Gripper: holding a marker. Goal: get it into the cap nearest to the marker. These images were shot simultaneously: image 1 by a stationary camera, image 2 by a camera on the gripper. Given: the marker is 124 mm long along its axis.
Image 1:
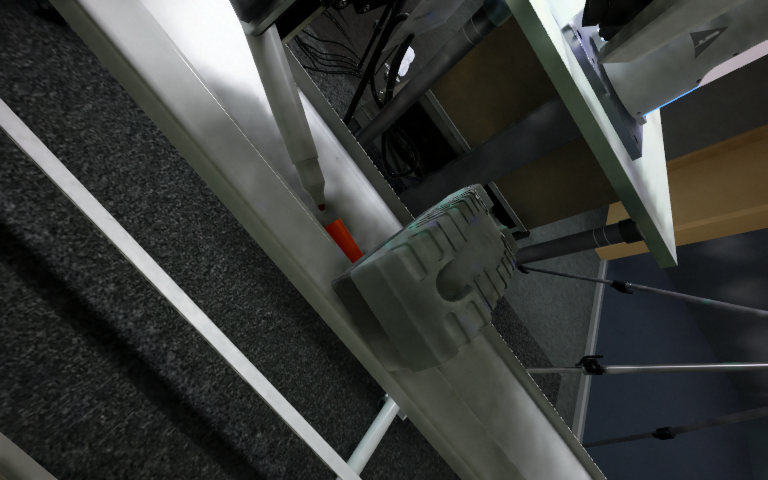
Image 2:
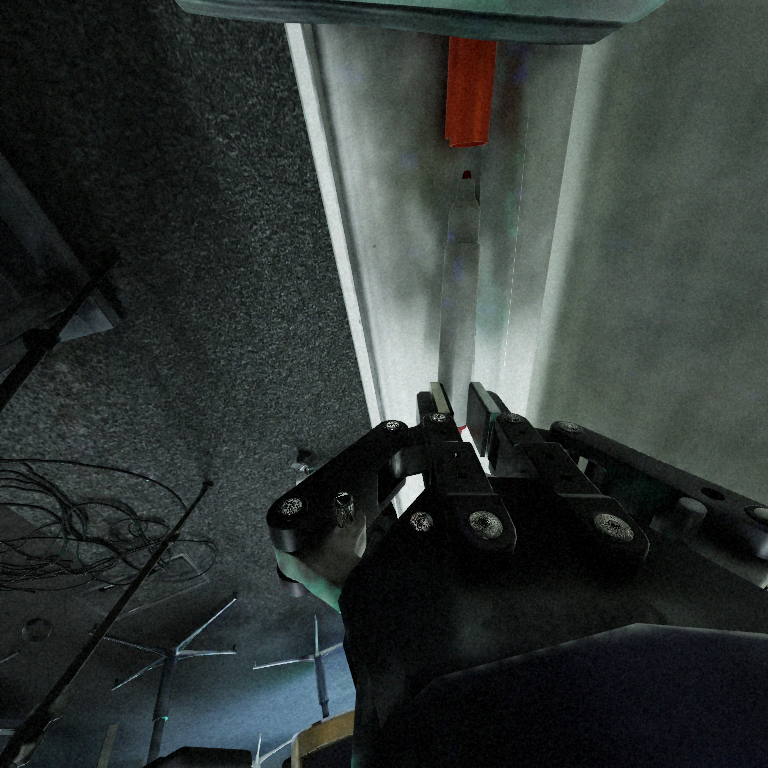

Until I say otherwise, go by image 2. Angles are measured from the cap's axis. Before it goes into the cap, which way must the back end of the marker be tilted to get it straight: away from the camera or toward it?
The back end must be tilted 16° away from the camera.
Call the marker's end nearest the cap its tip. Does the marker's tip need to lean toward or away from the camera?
It needs to lean toward the camera.
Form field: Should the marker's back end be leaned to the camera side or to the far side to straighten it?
The back end should be leaned 16° to the far side.
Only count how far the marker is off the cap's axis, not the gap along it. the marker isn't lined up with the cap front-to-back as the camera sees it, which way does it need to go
back, away from the camera
